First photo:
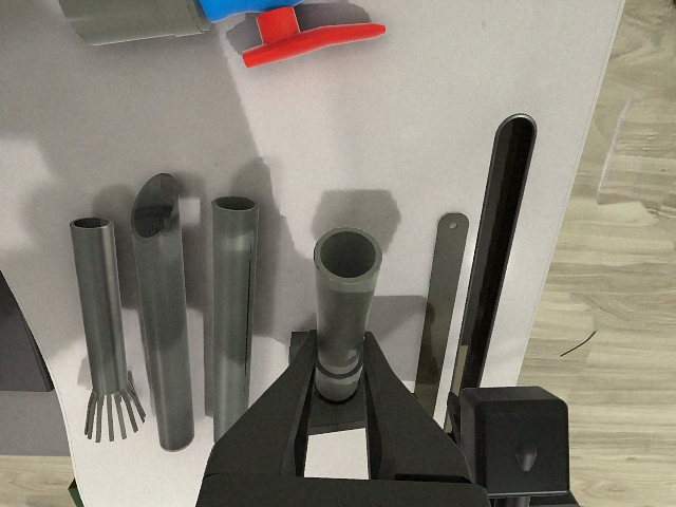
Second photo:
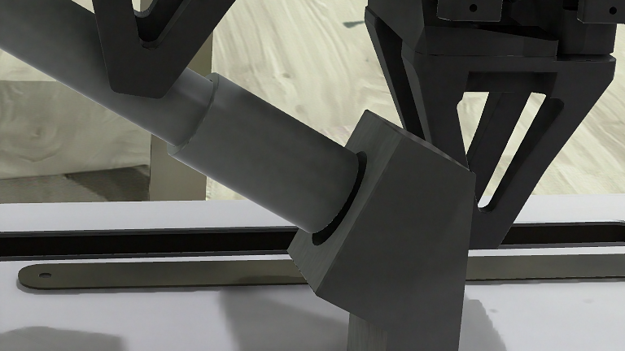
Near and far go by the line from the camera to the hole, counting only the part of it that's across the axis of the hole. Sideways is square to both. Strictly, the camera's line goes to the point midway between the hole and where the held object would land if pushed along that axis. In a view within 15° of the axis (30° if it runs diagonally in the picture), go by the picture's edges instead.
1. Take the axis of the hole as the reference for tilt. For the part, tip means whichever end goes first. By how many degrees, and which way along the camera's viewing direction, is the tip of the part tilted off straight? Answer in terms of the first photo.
5° away from the camera
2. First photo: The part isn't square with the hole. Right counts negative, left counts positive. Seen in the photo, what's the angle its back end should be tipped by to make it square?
-4°
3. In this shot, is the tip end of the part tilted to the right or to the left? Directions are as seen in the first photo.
It's tilted to the right.
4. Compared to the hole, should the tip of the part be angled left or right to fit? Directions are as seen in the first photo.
Left.
